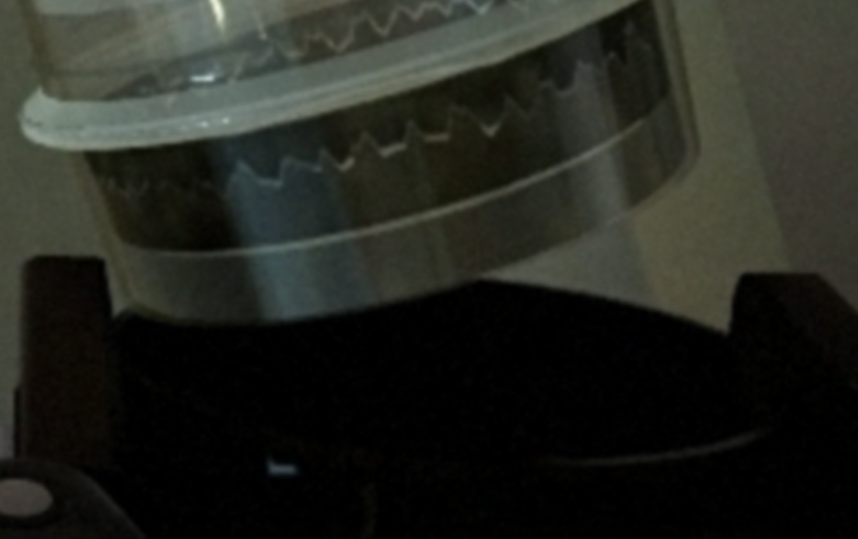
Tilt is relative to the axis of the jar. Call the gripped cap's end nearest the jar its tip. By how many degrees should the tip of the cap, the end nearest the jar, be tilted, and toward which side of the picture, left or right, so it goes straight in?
18° to the left

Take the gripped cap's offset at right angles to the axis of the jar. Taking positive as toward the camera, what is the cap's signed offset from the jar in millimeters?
+7.1 mm

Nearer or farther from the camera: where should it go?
farther

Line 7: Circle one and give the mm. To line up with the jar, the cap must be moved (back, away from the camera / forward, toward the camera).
Back, away from the camera, 7.1 mm

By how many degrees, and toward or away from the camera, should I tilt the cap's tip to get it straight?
3 degrees, toward the camera.

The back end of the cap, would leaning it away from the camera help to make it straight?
Yes

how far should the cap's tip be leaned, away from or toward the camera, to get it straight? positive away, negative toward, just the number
-3°
